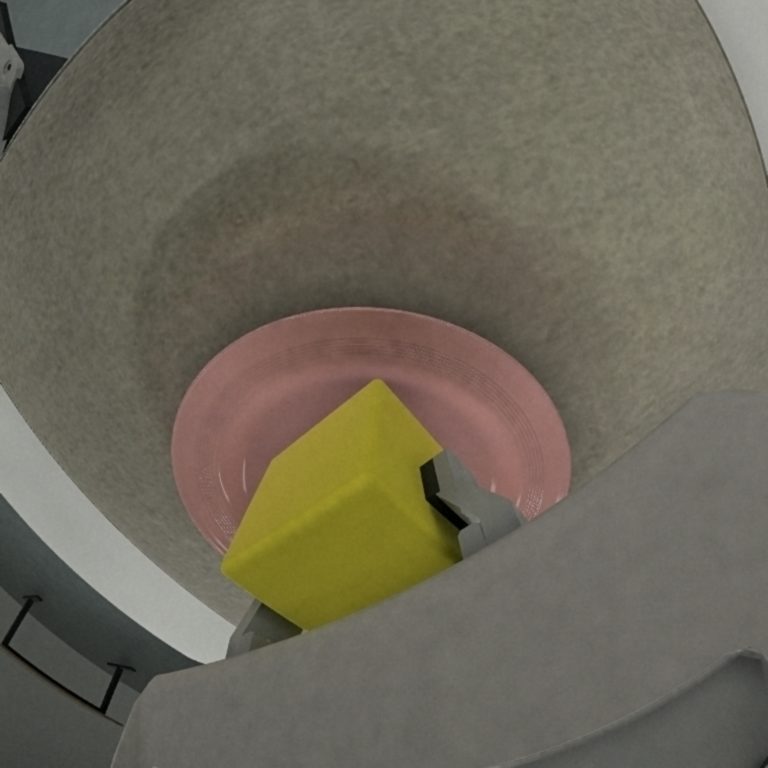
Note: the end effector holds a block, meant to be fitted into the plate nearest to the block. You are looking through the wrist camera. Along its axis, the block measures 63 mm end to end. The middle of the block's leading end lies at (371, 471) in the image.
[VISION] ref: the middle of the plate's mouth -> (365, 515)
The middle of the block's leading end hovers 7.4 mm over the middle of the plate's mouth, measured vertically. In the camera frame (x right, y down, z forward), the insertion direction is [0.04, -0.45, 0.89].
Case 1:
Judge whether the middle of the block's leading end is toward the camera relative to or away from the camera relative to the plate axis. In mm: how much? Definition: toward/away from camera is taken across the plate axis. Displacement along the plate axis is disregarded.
toward, 34 mm
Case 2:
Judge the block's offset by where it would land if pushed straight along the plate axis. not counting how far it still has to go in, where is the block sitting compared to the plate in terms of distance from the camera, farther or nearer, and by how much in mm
nearer, 34 mm
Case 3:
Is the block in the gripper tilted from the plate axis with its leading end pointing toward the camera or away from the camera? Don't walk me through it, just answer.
away
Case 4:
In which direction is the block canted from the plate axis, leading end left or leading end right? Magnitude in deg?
0 deg
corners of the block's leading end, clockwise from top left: (271, 459), (378, 375), (470, 479), (365, 543)
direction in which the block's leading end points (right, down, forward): [0.02, -0.36, 0.93]
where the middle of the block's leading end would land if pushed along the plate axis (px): (372, 460)
